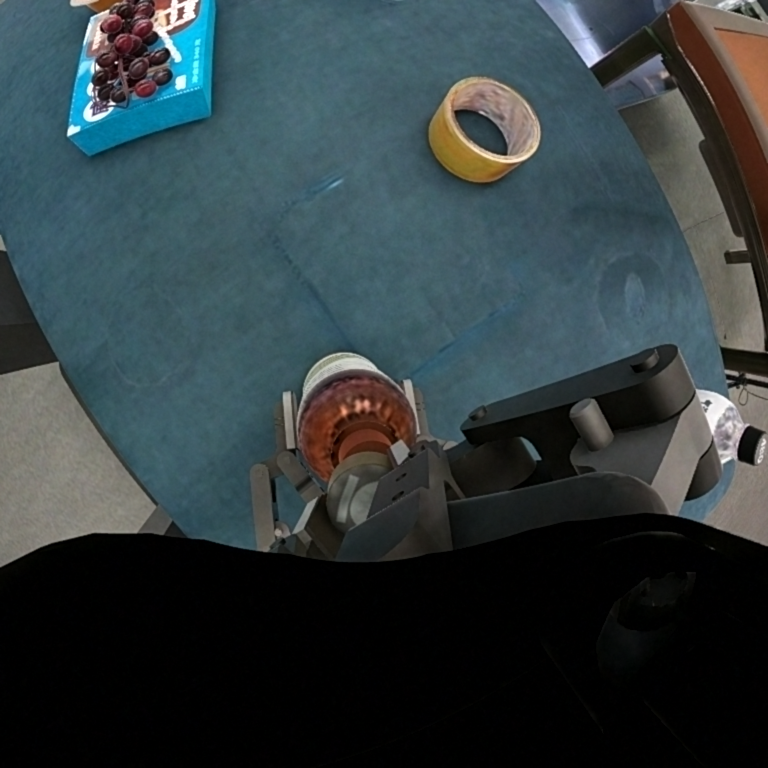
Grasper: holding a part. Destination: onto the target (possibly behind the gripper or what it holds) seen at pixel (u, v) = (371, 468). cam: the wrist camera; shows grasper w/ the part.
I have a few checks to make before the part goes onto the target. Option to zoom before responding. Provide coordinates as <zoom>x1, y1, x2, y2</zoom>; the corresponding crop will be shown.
<zoom>280, 370, 440, 530</zoom>
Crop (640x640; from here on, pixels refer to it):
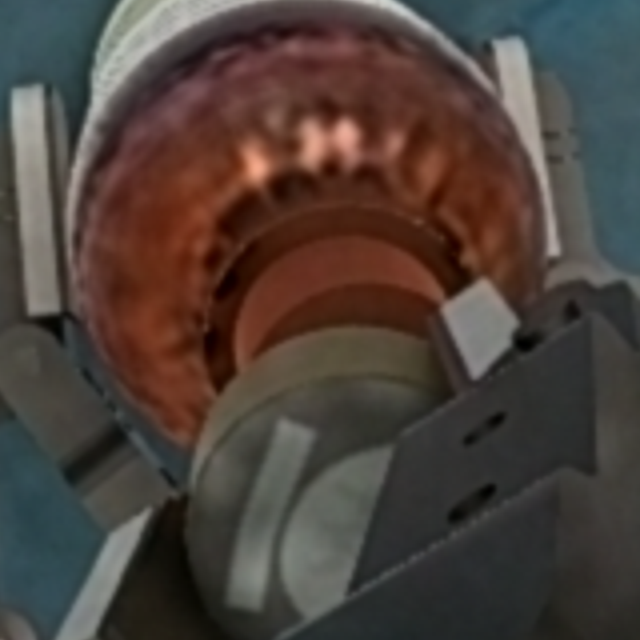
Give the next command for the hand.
Swing the part's rear end 4° to the right and 11° away from the viewer, pivoting on its leading end. Shift the part 4 mm to the right and 2 mm toward the viewer. Then slide it straight on.
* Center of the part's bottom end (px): [356, 483]
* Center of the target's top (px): [364, 395]
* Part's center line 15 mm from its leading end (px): [358, 534]
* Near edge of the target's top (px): [329, 287]
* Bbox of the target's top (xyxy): [244, 283, 481, 502]
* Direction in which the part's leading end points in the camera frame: [-0.05, -0.02, 1.00]
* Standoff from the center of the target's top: 15 mm
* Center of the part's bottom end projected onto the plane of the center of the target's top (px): [336, 419]
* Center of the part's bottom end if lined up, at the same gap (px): [386, 457]
